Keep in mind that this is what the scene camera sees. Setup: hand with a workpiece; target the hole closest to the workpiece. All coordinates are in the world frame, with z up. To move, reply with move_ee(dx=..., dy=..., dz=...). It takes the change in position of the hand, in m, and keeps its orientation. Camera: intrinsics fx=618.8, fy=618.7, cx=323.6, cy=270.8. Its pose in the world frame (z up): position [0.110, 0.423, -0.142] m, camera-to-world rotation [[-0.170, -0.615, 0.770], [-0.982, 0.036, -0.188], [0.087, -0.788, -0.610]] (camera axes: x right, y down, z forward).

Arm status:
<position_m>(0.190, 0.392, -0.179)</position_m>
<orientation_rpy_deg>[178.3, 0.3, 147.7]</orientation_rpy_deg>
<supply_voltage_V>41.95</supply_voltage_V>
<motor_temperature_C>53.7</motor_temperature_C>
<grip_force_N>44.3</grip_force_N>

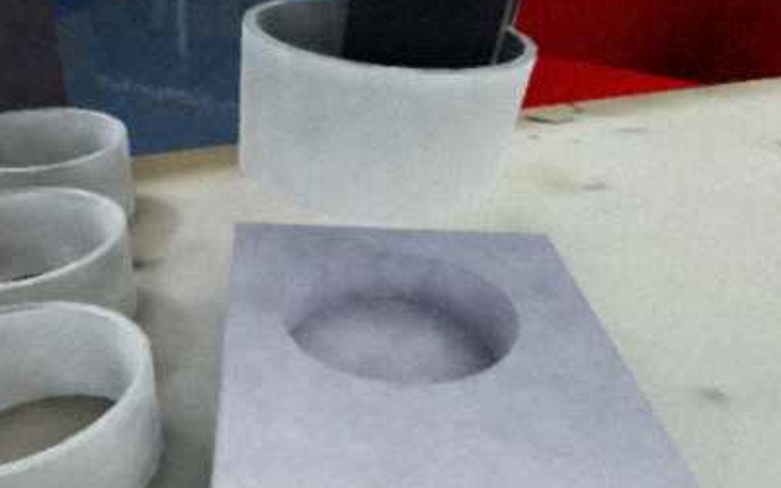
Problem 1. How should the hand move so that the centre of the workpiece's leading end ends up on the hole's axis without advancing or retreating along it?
move_ee(dx=-0.006, dy=-0.006, dz=0.000)
